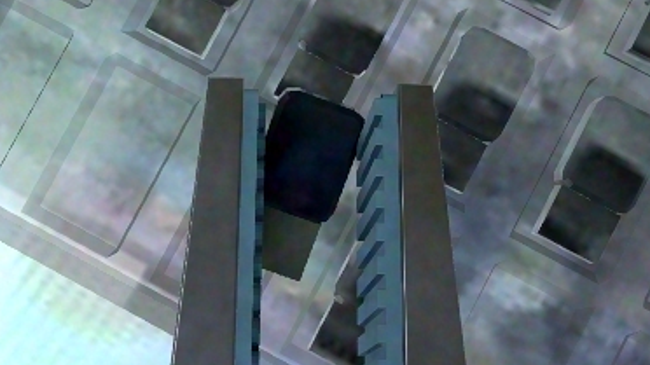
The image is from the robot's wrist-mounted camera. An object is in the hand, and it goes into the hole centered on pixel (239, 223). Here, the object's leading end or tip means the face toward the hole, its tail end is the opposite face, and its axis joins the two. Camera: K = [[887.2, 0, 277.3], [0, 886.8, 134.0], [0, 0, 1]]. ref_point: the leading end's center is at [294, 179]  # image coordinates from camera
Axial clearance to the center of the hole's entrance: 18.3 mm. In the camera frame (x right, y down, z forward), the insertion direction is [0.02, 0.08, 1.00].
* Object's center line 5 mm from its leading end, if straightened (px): [294, 178]

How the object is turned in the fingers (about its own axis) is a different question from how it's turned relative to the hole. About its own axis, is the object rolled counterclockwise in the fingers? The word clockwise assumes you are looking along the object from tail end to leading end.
No
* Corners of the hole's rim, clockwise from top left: [237, 116], [330, 166], [242, 332], [148, 281]

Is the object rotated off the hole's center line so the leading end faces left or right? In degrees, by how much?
Left, 2°

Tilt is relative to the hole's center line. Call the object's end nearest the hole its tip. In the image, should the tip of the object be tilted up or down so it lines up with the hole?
down

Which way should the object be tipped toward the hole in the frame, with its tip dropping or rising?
dropping
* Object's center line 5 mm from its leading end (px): [295, 185]

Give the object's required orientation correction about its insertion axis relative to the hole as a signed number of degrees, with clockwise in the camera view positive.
8°

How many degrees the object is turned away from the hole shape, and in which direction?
8° counterclockwise

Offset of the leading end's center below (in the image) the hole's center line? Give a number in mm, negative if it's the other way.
-8

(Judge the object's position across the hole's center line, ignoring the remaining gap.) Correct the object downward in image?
Yes
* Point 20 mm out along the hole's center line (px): [231, 226]

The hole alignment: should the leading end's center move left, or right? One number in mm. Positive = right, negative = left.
-10
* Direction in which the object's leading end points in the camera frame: [-0.01, -0.15, 0.99]
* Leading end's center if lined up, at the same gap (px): [232, 226]
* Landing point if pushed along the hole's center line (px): [294, 181]
